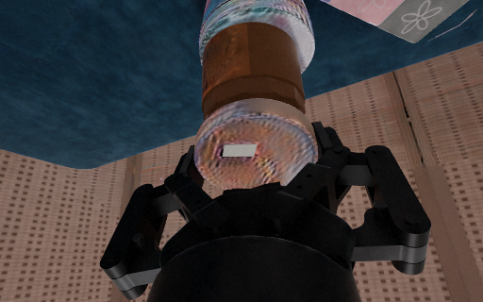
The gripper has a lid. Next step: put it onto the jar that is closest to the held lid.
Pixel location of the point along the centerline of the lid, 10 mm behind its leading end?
[255, 156]
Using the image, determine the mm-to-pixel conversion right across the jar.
1.3
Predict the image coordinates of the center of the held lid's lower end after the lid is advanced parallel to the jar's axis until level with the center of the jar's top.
[253, 118]
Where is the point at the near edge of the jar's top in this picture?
[252, 90]
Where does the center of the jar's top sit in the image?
[254, 121]
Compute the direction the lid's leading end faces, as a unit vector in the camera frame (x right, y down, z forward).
[-0.01, -0.74, 0.67]
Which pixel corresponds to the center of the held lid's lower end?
[255, 146]
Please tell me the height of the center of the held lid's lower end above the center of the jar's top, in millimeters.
22.6
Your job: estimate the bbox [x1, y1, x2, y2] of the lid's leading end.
[195, 98, 314, 180]
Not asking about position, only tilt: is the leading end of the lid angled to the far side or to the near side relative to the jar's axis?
far side
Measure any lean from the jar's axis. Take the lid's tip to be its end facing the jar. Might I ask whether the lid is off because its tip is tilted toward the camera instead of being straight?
No
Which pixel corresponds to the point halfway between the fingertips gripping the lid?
[256, 141]
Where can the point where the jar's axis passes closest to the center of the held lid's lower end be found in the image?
[255, 148]
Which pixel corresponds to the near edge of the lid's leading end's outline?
[251, 97]
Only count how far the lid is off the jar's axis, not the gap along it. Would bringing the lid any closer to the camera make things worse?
Yes
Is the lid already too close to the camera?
Yes
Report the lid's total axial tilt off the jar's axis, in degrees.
18
